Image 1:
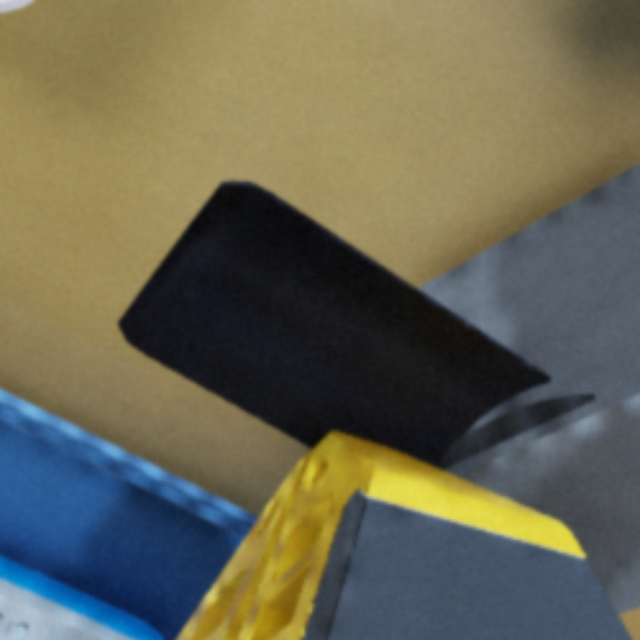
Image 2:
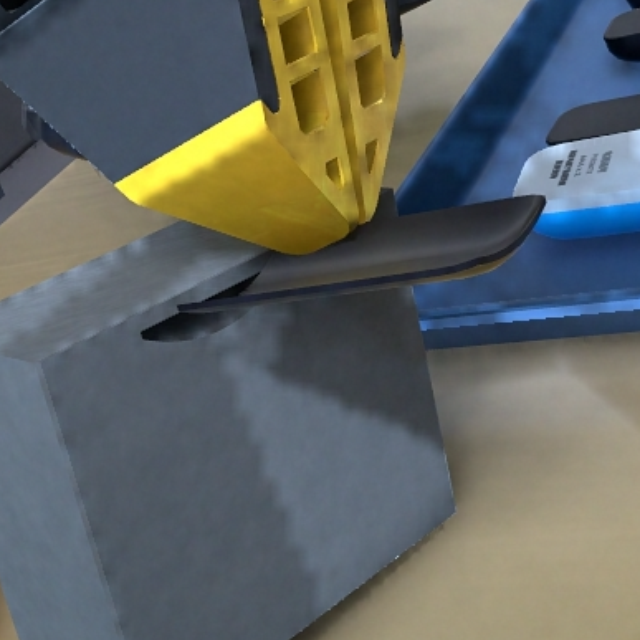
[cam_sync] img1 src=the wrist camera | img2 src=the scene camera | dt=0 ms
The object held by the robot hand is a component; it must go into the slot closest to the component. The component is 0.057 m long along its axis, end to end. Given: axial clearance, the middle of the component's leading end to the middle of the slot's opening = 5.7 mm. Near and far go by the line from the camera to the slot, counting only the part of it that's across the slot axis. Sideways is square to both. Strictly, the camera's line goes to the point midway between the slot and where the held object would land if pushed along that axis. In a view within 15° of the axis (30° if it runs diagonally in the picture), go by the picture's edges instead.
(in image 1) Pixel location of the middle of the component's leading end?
(475, 431)

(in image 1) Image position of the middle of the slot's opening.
(500, 429)

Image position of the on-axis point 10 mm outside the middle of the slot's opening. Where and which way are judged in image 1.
(467, 389)

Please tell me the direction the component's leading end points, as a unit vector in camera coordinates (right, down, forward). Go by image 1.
[0.79, 0.55, 0.28]

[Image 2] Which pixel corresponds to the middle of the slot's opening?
(220, 311)

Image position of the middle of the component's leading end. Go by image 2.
(236, 284)

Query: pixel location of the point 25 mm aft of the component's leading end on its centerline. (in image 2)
(350, 266)

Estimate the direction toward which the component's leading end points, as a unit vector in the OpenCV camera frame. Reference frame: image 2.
[-0.82, 0.11, 0.56]

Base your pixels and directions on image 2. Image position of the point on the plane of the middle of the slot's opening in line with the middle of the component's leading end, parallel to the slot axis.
(216, 281)

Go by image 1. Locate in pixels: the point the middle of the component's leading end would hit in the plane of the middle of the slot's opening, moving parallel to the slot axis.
(494, 454)

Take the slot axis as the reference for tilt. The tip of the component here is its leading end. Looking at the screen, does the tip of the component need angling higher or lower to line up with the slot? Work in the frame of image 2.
Higher

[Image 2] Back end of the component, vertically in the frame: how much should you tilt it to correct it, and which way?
13°, down

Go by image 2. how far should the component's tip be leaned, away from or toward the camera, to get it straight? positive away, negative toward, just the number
+11°

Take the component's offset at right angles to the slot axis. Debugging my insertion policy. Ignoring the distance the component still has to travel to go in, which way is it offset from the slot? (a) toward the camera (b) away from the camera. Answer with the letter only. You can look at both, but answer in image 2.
a

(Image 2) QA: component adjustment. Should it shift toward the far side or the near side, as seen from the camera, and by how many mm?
Far side, 1.9 mm

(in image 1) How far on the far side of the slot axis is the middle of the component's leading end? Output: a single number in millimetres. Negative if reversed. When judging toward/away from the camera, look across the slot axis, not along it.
-4.6

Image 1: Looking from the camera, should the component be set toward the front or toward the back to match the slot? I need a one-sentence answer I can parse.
It should be set toward the back.

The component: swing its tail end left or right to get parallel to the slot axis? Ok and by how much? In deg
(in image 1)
17° right

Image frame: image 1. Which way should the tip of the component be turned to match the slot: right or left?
Left
